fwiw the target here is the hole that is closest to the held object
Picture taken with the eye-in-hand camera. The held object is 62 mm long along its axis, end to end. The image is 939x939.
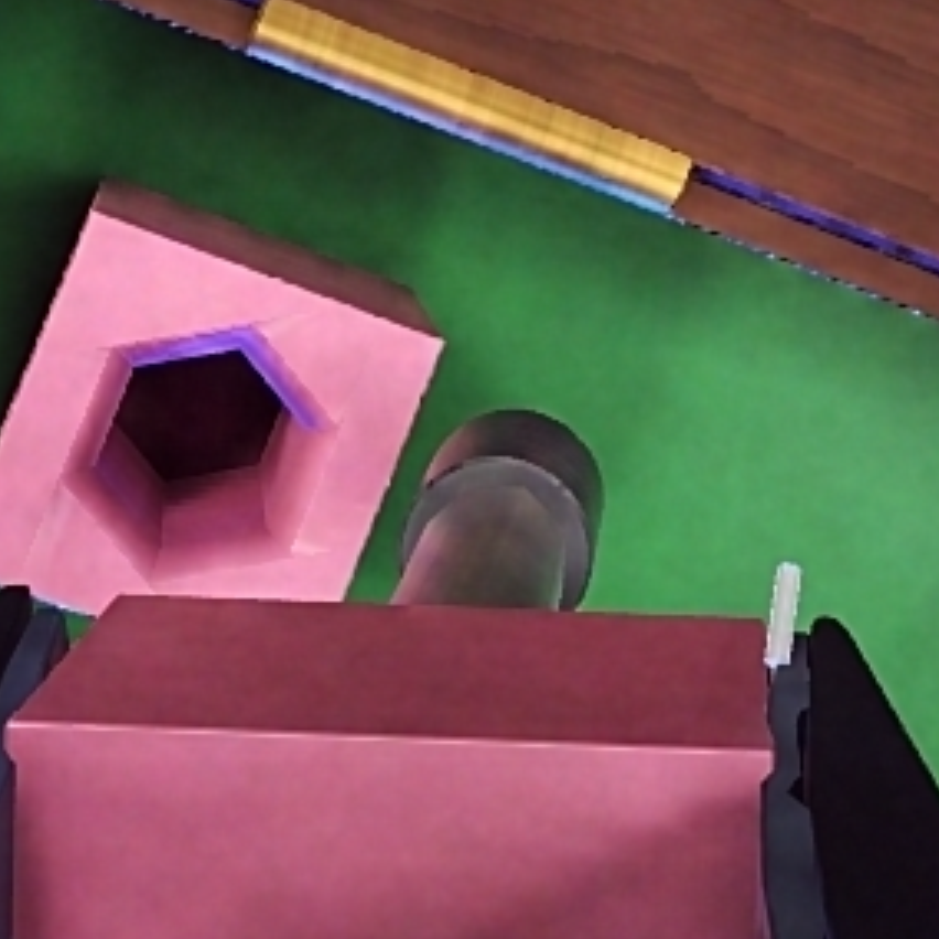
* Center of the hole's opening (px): [200, 453]
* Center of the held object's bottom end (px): [514, 497]
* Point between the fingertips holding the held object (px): [425, 698]
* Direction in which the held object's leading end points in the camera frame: [0.03, -0.03, 1.00]
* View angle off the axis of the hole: 12 deg
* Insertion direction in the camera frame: [-0.18, -0.01, 0.98]
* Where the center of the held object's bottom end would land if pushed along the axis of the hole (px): [484, 443]
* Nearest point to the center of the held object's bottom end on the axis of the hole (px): [201, 509]
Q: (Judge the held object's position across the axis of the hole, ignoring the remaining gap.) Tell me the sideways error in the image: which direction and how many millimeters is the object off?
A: Right, 19.5 mm
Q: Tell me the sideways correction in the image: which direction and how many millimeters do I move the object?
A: Left, 19.5 mm
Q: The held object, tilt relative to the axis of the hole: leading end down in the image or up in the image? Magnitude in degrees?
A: Up, 1 deg
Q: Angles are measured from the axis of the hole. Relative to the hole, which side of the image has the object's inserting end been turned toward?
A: Right
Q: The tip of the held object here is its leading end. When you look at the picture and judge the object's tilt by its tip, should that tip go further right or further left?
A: The tip should go further left.
